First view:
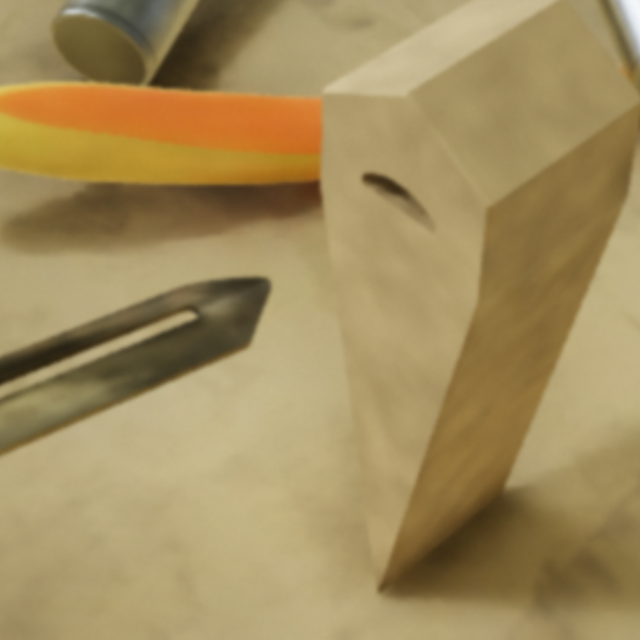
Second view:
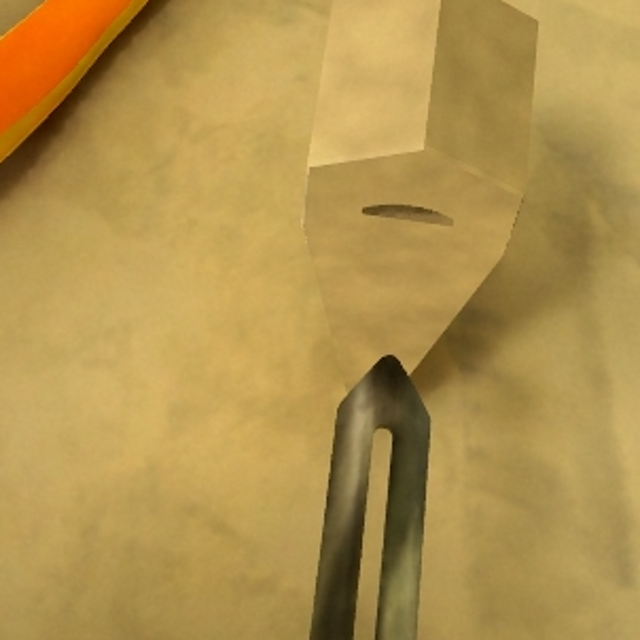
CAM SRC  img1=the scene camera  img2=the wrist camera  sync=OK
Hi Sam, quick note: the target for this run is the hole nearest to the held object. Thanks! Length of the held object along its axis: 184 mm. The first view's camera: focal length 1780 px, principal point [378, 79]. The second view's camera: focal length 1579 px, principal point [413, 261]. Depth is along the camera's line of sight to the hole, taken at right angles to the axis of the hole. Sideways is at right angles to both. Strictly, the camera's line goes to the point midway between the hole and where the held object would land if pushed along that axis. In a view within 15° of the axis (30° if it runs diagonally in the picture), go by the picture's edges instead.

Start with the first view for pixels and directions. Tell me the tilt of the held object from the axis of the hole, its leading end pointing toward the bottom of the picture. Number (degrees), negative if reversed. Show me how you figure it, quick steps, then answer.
Leading end at [269, 282]
30 mm back along its center line: [9, 398]
If it were straight, that would be at [11, 453]
The difference has a component of 46.5 px toward the top of the picture
At about 11.65 px/mm, that's 46.5 / 11.65 = 4.0 mm
Its back end leans asin(4.0 / 30) = 8° that way, so its leading end points toward the bottom of the picture
Answer: 8

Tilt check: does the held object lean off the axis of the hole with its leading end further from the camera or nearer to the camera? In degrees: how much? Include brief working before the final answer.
If it were straight, the held object would be seen about 63° from end-on
It's seen about 53° from end-on
Its back end leans 63 - 53 = 10° nearer to the camera, so its leading end points further from the camera
Answer: Further, 10°
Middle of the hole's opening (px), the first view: [398, 196]
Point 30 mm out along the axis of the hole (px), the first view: [169, 348]
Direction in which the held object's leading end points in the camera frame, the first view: [0.69, -0.25, 0.67]
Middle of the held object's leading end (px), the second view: [390, 356]
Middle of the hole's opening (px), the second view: [409, 213]
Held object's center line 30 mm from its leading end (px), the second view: [361, 612]
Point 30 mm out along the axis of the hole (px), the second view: [379, 467]
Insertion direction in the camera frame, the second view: [0.10, -0.88, 0.47]
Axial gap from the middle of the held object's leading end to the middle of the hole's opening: 17.5 mm
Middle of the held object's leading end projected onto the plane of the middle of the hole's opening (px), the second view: [407, 214]
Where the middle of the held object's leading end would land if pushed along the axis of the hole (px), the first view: [397, 197]

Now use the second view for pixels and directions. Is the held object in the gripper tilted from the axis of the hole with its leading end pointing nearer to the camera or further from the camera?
Further
